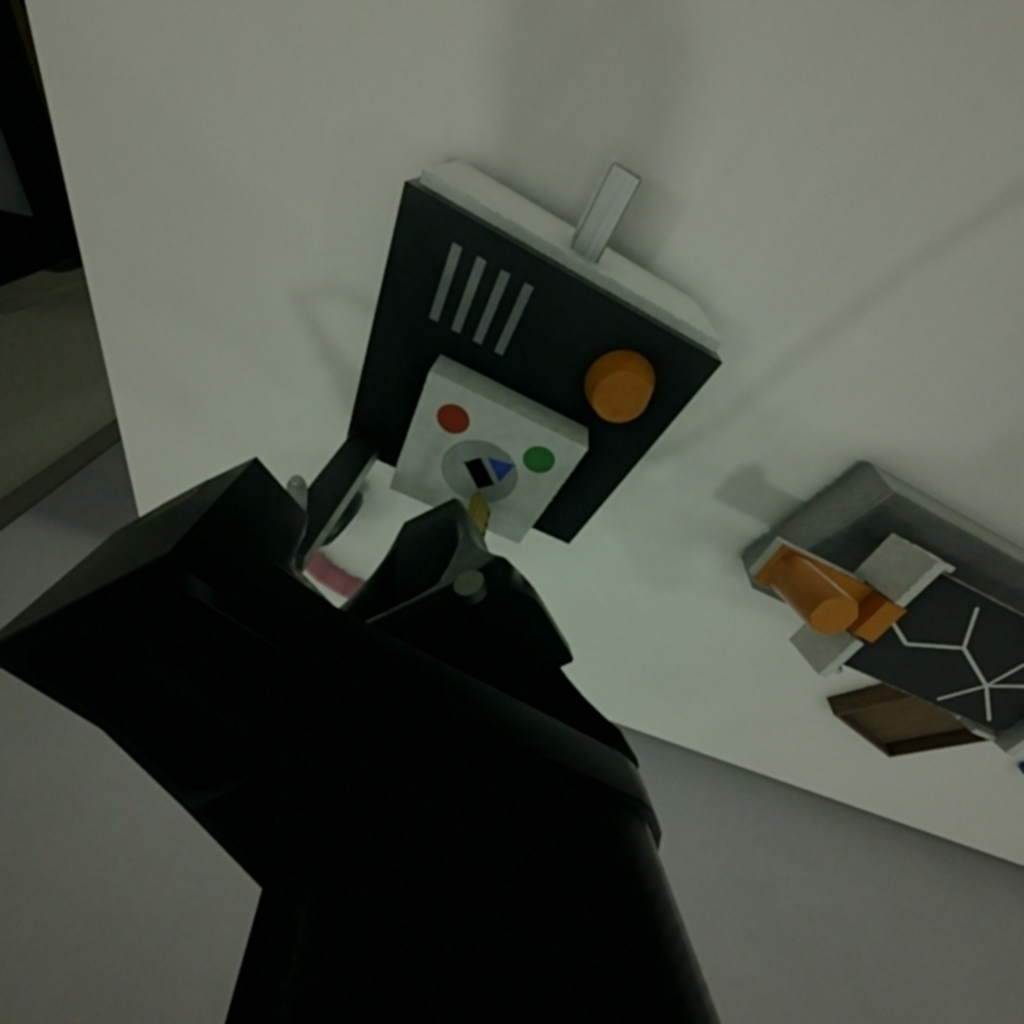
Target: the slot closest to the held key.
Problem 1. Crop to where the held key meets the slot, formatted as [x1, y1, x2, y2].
[430, 460, 540, 570]
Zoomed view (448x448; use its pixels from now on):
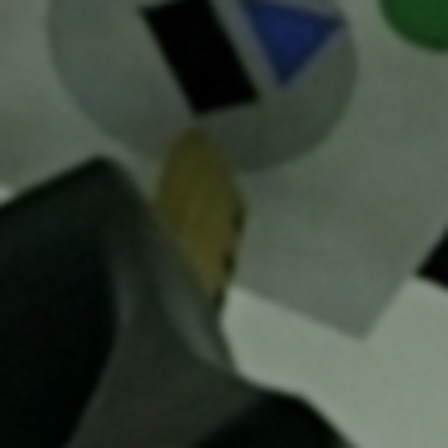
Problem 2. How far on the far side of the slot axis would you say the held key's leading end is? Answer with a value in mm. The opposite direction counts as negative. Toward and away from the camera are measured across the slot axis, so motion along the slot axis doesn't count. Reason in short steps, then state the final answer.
Leading end at (213, 158), slot at (200, 55)
Gap along the axis ≈ 2.6 mm
Pushed straight in, it lands at (218, 142)
Its miss has a component of 77.7 px away from the camera
Scale that way ≈ 8.02 px/mm
Offset = 77.7 / 8.02 = 9.7 mm
=> 9.7
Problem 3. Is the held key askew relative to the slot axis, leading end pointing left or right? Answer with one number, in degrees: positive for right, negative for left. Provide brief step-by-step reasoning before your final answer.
Leading end at (213, 158)
10 mm back along its center line: (196, 225)
If it were straight, that would be at (193, 226)
The difference has a component of 2.0 px right
At about 10.8 px/mm, that's 2.0 / 10.8 = 0.2 mm
Its tail end leans asin(0.2 / 10) = 1° that way, so its leading end points left
=> -1
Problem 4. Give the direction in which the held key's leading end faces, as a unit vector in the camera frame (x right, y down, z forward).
[0.11, -0.64, 0.76]
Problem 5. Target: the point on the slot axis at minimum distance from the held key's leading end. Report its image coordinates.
(195, 71)
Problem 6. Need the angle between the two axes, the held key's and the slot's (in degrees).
2 degrees
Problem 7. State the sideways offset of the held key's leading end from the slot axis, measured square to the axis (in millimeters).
10.5 mm
